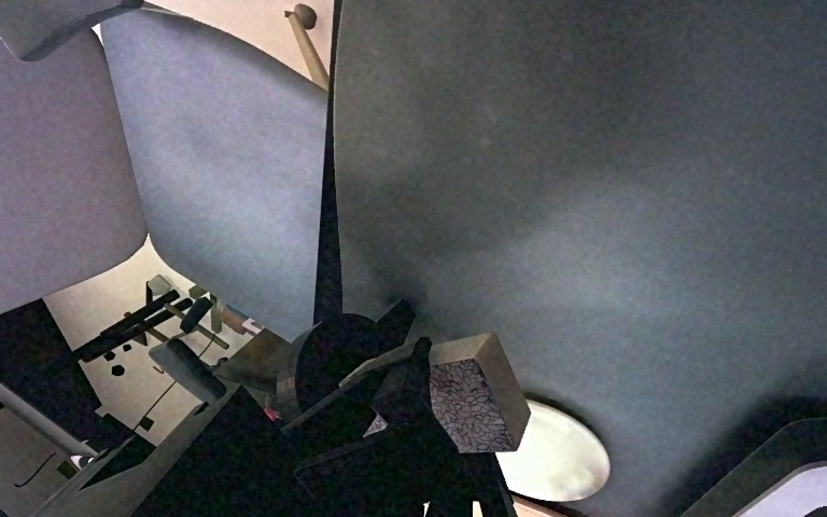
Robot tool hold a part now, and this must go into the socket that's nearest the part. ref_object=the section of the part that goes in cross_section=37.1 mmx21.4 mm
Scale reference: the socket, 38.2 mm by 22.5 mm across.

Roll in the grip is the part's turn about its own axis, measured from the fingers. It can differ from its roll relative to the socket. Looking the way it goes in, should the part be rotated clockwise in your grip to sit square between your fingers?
No
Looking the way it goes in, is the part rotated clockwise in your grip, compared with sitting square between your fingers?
Yes
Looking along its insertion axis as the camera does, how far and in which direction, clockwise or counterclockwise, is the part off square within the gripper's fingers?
It's 14° clockwise off square in the fingers.
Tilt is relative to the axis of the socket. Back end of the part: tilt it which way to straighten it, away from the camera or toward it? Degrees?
Toward the camera, 6°
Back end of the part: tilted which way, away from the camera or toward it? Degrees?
Away from the camera, 6°
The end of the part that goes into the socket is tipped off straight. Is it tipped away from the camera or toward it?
toward
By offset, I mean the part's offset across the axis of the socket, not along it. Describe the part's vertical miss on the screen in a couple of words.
Too far down
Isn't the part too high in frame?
No
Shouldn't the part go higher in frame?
Yes
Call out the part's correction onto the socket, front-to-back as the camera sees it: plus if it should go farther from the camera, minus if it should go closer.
+4.8 mm
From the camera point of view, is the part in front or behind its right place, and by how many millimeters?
In front, 4.8 mm
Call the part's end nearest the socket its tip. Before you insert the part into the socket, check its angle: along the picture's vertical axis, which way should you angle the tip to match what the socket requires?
Down
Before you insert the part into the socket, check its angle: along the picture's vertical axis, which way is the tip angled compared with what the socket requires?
Up
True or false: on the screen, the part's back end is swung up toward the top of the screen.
False
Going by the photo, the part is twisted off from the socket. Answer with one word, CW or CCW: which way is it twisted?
CW
